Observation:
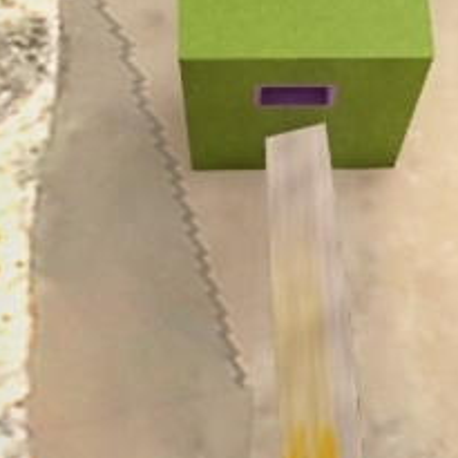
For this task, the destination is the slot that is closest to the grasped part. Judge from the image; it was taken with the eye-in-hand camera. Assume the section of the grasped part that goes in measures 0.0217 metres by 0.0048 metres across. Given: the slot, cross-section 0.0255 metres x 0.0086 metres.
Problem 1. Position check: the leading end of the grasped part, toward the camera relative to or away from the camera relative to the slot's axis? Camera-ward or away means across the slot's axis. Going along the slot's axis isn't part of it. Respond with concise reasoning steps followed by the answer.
Leading end at (295, 135), slot at (295, 96)
Gap along the axis ≈ 23.1 mm
Pushed straight in, it lands at (292, 78)
Its miss has a component of 17.6 px toward the camera
Scale that way ≈ 2.14 px/mm
Offset = 17.6 / 2.14 = 8.2 mm
=> Toward

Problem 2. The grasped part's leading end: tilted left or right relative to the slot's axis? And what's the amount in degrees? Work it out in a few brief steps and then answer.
Leading end at (295, 135)
50 mm back along its center line: (305, 252)
If it were straight, that would be at (303, 267)
The difference has a component of 2.6 px right
At about 3.11 px/mm, that's 2.6 / 3.11 = 0.8 mm
Its tail end leans asin(0.8 / 50) = 1° that way, so its leading end points left
=> Left, 1 deg

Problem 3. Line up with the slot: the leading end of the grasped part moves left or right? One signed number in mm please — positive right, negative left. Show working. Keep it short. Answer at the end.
Leading end at (295, 135), slot at (295, 96)
Gap along the axis ≈ 23.1 mm
Pushed straight in, it lands at (292, 78)
Its miss has a component of 1.4 px left
Scale that way ≈ 2.79 px/mm
Offset = 1.4 / 2.79 = 0.5 mm
=> 0.5

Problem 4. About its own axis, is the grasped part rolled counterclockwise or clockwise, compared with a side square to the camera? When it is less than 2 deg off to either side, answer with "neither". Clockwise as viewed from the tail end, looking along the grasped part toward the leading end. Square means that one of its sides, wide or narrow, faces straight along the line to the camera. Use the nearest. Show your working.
Across its leading end, its midline runs from (266, 142) to (325, 128)
Square to the camera, that would run from (265, 139) to (326, 131)
So it's rolled about 8° counterclockwise
=> Counterclockwise

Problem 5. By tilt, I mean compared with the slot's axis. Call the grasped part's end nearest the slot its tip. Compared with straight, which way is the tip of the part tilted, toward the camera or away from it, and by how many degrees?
Away from the camera, 10°

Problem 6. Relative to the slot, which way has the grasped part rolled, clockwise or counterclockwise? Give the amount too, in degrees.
Counterclockwise, 16 deg

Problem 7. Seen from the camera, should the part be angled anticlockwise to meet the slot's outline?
No

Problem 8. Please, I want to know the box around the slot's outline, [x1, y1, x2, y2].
[259, 86, 331, 105]

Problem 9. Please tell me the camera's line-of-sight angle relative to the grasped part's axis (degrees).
42 deg
